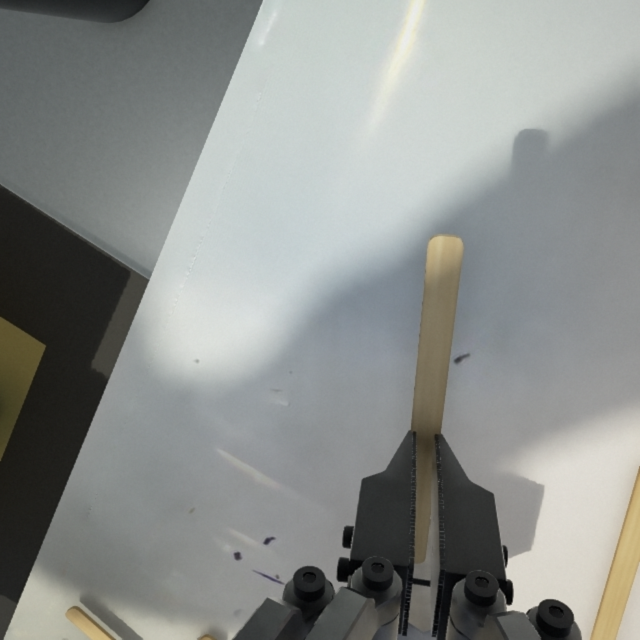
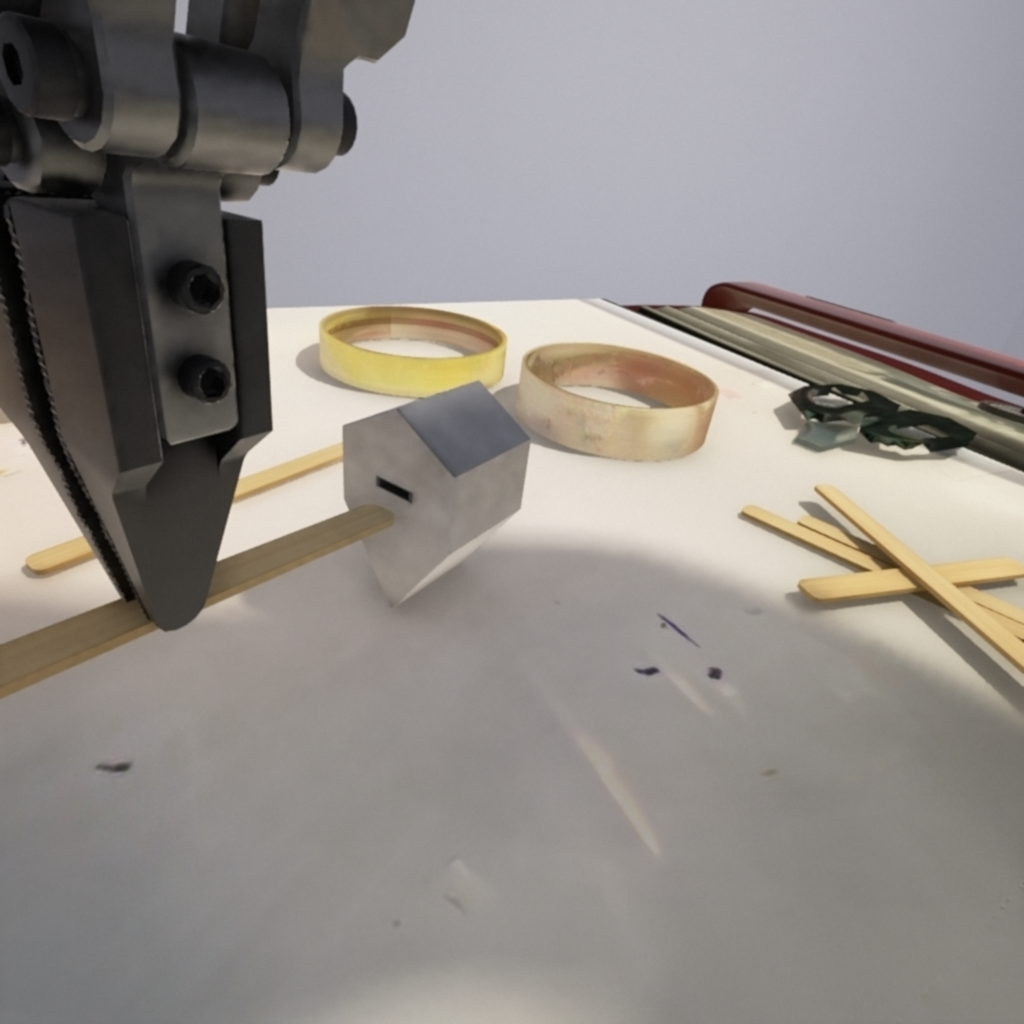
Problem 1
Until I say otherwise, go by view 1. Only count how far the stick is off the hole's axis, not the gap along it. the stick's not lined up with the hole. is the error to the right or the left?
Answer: to the left
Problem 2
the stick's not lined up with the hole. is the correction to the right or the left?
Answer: to the right
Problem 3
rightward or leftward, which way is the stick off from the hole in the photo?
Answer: leftward
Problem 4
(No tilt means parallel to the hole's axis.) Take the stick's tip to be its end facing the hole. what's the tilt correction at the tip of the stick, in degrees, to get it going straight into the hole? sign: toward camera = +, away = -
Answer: +5°
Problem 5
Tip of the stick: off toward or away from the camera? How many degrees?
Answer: Away, 5°
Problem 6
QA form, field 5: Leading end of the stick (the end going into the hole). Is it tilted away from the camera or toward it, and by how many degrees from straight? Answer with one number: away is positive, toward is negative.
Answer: 5°
